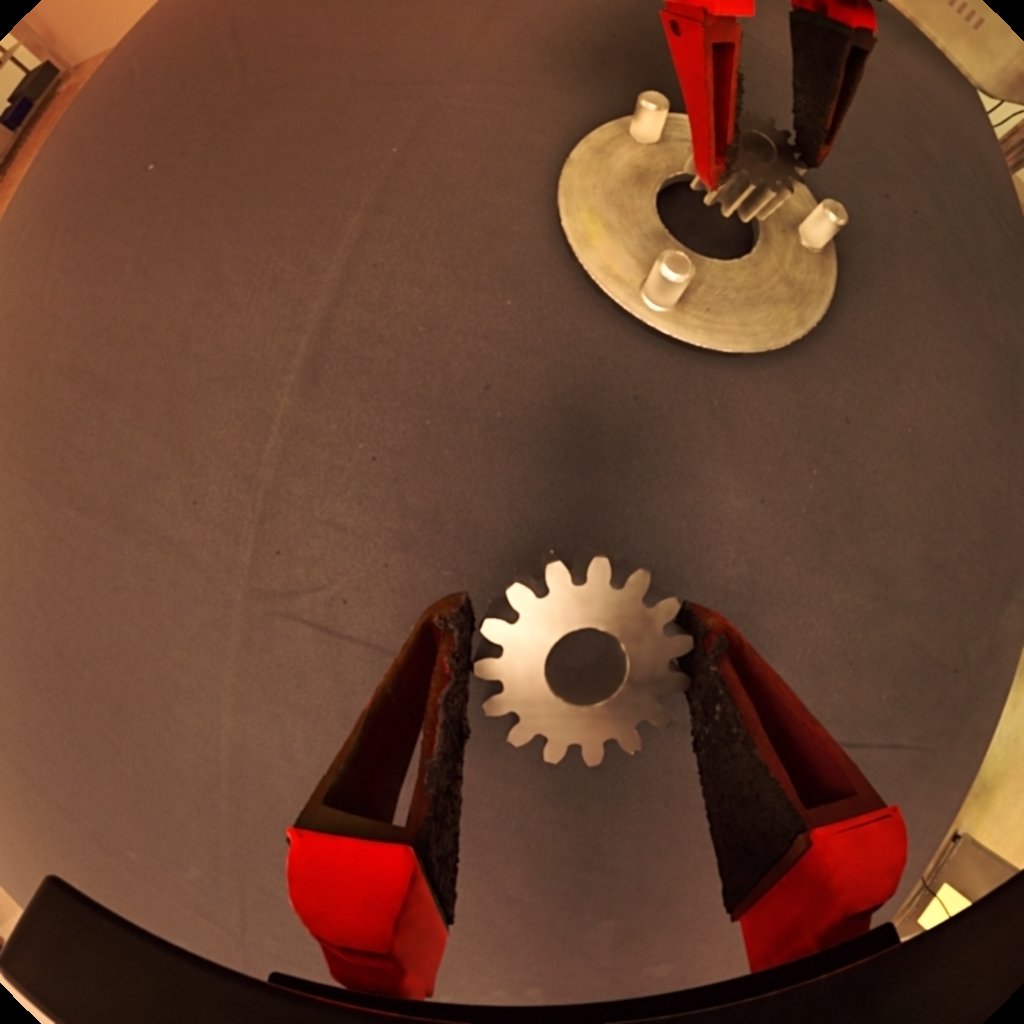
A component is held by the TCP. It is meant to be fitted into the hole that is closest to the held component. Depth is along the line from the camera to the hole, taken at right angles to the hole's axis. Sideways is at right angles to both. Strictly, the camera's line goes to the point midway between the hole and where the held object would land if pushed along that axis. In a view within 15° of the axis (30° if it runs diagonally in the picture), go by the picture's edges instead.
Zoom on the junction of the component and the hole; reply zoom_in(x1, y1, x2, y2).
zoom_in(620, 90, 820, 290)
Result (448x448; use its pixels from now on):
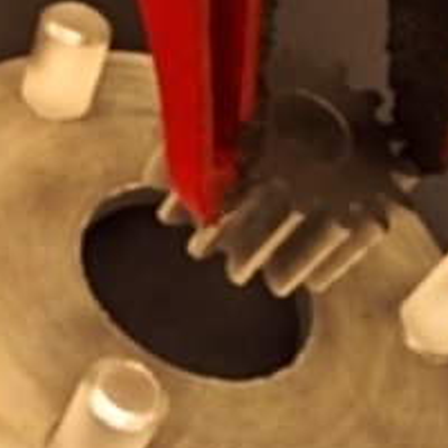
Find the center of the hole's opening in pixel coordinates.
x=201, y=275
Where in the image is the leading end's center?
x=250, y=197
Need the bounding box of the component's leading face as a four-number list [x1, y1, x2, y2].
[142, 108, 351, 296]
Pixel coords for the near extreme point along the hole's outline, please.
x=153, y=355
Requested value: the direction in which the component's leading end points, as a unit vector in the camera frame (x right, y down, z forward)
[-0.01, -0.11, 0.99]
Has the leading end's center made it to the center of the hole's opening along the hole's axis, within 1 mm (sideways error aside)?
no
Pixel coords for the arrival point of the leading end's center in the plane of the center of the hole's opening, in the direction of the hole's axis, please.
x=203, y=277
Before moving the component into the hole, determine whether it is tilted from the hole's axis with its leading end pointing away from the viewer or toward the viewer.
away
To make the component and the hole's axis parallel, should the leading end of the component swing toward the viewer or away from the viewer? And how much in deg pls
toward, 4.4 degrees
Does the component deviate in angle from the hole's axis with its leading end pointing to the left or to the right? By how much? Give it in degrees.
left, 5.3 degrees
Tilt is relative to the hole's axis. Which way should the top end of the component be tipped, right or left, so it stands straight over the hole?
It should be tipped left.
